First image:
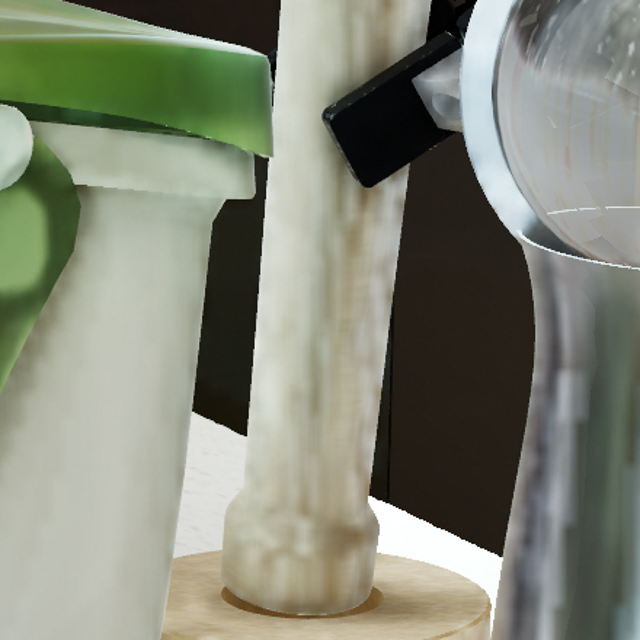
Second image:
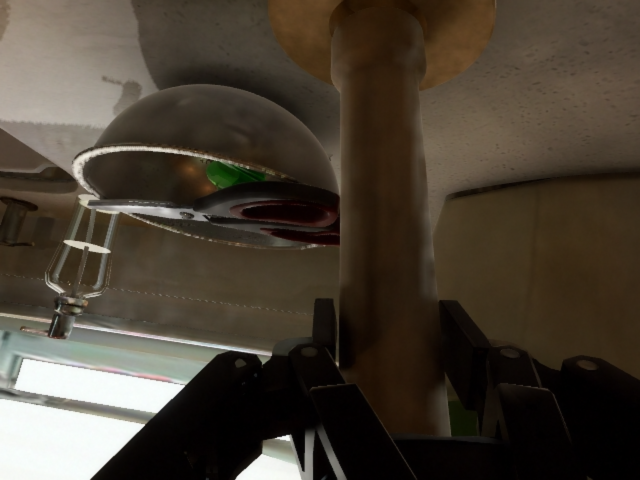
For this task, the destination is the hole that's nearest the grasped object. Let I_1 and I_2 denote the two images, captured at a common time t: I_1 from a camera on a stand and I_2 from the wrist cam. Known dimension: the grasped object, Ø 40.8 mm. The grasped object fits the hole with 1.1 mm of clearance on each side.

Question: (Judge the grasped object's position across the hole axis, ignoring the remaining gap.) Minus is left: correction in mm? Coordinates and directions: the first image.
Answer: 1.8 mm

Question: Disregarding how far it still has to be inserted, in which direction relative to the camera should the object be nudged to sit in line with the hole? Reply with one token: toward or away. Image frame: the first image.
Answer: away

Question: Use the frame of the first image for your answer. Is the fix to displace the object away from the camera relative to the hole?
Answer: Yes

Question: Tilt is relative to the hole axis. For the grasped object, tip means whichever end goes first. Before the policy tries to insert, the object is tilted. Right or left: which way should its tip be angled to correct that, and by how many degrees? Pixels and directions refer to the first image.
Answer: Right, 4.3 degrees

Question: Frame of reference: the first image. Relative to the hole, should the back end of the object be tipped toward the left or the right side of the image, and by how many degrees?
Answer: Toward the left side, 4.3 degrees

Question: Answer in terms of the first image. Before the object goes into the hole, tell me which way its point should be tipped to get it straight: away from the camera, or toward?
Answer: Toward

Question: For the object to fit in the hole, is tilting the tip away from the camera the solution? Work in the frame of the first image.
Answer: No
